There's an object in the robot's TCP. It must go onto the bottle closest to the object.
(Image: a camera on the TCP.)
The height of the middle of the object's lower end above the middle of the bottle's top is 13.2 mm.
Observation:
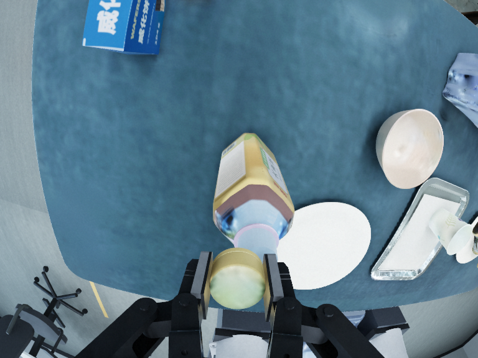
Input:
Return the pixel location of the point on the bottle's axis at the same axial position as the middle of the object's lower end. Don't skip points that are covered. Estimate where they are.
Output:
[259, 275]
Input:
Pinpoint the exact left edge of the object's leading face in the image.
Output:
[211, 270]
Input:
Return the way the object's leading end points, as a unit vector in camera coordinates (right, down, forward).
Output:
[0.00, -0.17, 0.99]
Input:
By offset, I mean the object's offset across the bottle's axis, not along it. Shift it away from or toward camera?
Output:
Away
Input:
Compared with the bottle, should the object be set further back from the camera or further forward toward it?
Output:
Further back
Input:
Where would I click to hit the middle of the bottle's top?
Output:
[258, 261]
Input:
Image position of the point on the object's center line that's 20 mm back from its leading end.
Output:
[237, 288]
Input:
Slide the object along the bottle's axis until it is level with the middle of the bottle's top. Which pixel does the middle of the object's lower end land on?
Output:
[237, 255]
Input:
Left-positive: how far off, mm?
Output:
13.7 mm
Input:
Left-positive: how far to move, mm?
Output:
-13.7 mm
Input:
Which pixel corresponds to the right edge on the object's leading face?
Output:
[263, 268]
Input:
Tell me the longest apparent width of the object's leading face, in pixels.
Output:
51 px
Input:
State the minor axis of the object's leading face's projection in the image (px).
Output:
43 px
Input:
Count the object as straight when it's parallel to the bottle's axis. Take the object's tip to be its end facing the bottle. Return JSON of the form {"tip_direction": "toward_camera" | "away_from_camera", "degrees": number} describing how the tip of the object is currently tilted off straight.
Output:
{"tip_direction": "away_from_camera", "degrees": 15}
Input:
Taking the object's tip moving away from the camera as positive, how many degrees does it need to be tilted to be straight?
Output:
-15°
